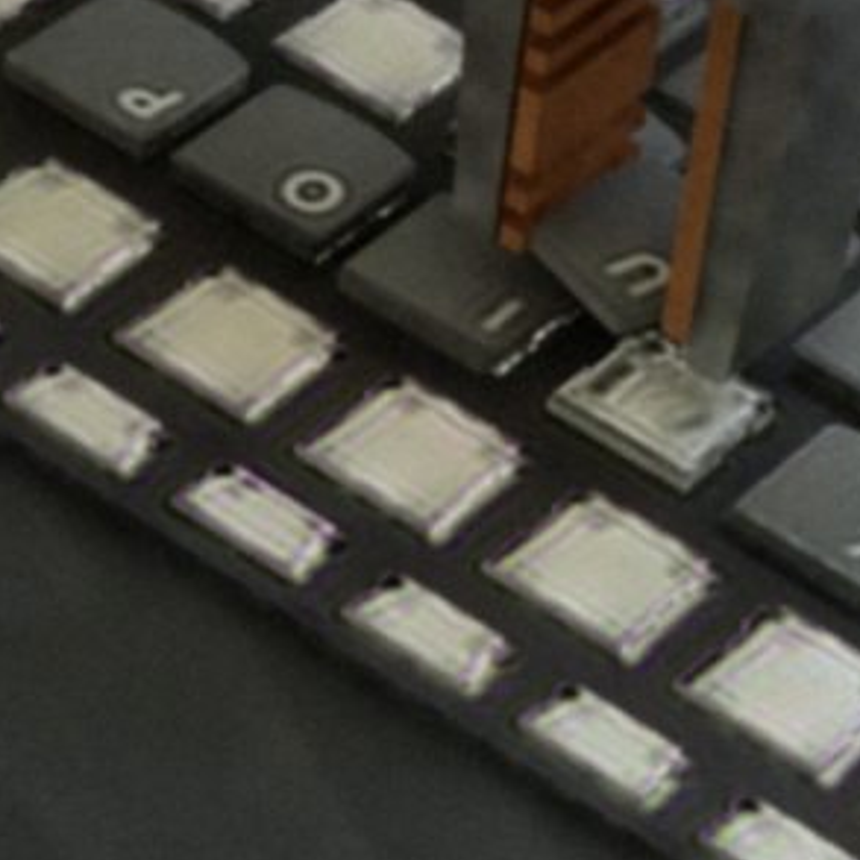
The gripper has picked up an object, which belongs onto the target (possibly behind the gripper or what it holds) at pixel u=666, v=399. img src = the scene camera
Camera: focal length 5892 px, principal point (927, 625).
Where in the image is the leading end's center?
(638, 251)

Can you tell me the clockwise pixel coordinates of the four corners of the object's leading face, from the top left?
(506, 224), (660, 168), (770, 278), (616, 336)

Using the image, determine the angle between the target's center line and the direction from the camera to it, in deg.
49

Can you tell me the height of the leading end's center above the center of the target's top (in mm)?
8

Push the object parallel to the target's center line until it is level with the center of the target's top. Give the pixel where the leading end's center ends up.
(626, 324)

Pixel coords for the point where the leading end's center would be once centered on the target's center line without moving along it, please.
(679, 326)

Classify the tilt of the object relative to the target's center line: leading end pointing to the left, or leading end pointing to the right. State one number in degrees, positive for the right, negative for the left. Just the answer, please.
1

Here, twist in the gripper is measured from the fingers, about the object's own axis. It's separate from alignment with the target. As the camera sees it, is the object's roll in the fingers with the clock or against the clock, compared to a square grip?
with the clock

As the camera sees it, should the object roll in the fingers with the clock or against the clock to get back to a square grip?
against the clock

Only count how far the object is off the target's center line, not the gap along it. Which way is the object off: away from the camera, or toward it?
away

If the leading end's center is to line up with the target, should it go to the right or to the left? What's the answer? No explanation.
Right

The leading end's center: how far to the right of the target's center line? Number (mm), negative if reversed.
-4

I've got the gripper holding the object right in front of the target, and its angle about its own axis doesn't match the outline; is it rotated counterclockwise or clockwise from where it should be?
It's rotated 18° clockwise from where it should be.

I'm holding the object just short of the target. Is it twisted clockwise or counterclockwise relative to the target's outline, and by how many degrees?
Clockwise, 18 degrees.
